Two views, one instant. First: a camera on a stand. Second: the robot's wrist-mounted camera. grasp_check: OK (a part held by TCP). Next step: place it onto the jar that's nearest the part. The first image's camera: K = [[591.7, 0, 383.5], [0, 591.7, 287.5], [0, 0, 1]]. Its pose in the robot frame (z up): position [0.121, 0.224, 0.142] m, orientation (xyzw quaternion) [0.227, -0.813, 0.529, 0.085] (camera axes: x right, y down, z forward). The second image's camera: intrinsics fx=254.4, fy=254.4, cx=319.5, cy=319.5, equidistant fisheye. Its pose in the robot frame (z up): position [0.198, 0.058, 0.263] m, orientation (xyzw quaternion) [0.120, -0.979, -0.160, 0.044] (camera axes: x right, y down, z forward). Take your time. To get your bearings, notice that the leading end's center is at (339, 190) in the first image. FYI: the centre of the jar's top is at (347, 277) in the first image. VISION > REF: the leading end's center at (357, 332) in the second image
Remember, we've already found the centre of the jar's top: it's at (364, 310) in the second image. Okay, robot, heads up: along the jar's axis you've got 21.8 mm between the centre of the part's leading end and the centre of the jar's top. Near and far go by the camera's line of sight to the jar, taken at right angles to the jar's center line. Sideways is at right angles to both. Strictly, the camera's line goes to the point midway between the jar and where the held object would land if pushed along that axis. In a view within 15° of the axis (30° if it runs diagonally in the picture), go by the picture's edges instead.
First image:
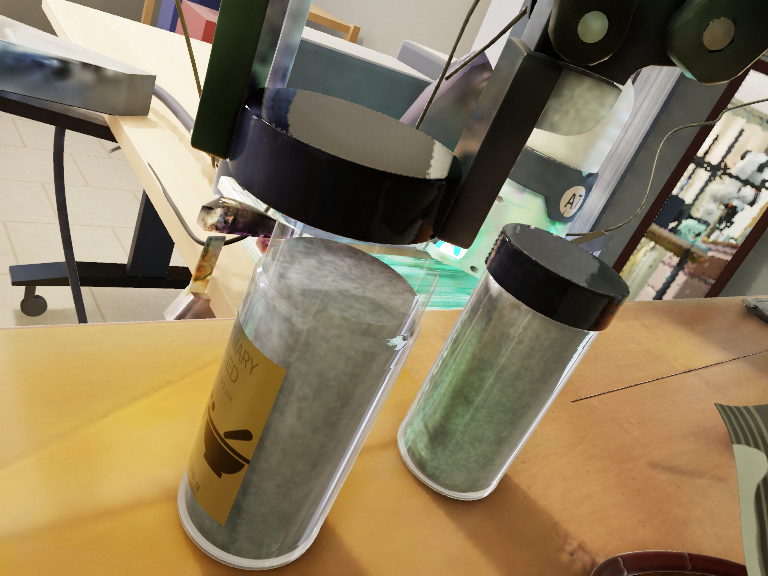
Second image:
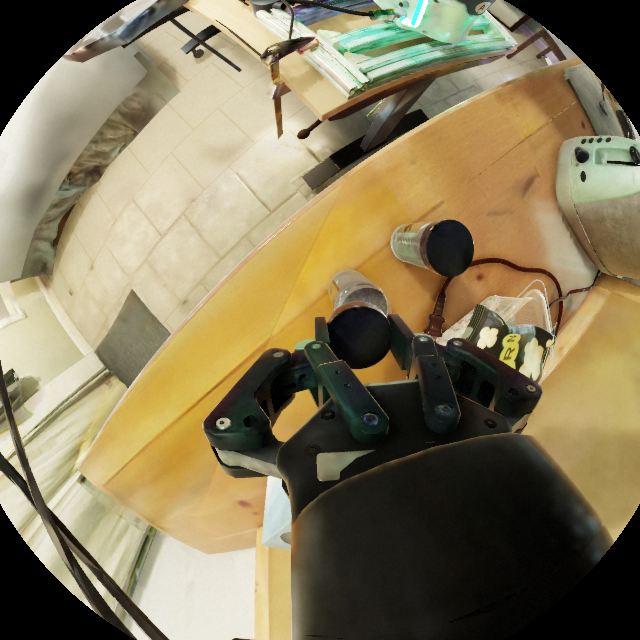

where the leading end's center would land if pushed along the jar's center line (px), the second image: (351, 321)
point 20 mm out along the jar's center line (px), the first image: (379, 201)
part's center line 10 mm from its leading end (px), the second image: (359, 338)
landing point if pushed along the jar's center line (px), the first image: (304, 278)

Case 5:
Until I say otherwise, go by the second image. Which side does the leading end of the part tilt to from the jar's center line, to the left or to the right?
right

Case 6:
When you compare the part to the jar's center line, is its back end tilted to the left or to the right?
left
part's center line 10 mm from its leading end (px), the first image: (353, 143)

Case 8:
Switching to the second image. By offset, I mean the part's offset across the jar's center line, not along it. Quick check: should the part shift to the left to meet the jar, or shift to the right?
It should shift to the right.

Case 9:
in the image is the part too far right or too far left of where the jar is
too far left
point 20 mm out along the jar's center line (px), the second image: (370, 319)

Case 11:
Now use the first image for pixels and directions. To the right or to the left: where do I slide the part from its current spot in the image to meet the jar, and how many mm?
To the right, 8.8 mm

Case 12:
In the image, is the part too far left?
Yes

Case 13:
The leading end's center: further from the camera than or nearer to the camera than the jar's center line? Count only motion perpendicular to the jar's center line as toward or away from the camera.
nearer
